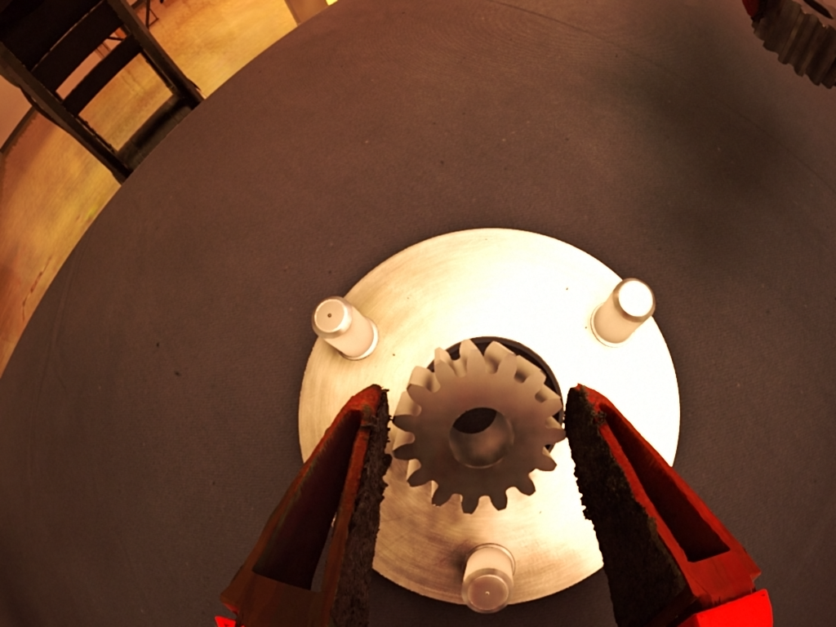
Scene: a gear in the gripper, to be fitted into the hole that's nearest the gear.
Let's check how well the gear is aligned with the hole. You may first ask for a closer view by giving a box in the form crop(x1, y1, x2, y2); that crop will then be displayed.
crop(370, 260, 670, 560)
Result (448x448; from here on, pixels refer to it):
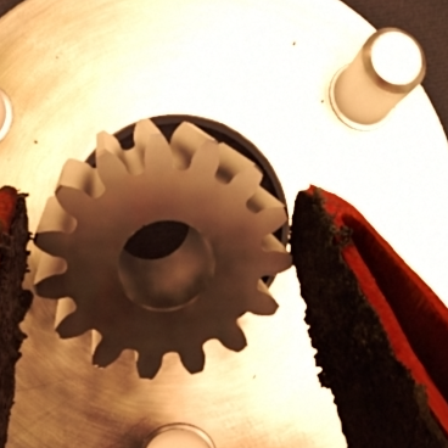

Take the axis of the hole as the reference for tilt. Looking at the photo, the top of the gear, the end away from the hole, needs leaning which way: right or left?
left

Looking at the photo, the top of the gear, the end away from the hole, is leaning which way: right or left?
right

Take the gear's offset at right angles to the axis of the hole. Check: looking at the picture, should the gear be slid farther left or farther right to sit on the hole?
Farther right

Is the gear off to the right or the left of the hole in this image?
The left

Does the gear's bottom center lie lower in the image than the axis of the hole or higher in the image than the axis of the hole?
Lower

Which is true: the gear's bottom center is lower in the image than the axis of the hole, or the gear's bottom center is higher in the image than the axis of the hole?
Lower

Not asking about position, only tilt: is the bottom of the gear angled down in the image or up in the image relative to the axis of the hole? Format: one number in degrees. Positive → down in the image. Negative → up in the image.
-21

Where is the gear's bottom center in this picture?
[151, 223]

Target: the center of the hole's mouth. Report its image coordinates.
[176, 223]

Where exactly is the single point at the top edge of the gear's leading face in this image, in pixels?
[152, 117]

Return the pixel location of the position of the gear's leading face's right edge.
[255, 214]

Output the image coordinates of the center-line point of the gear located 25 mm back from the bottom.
[165, 266]

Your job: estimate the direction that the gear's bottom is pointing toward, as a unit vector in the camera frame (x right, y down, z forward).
[0.04, -0.03, 1.00]

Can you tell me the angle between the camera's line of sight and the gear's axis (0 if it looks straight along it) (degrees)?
17°

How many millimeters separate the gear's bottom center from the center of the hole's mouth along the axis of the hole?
Hard to tell when looking along the axis: roughly 12 to 27 mm. A look from the side would help.

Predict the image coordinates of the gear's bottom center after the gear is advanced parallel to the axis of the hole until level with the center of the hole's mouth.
[155, 229]

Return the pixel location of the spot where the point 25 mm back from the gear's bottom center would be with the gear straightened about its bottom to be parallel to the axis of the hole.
[143, 209]

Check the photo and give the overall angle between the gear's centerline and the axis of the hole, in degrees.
23°
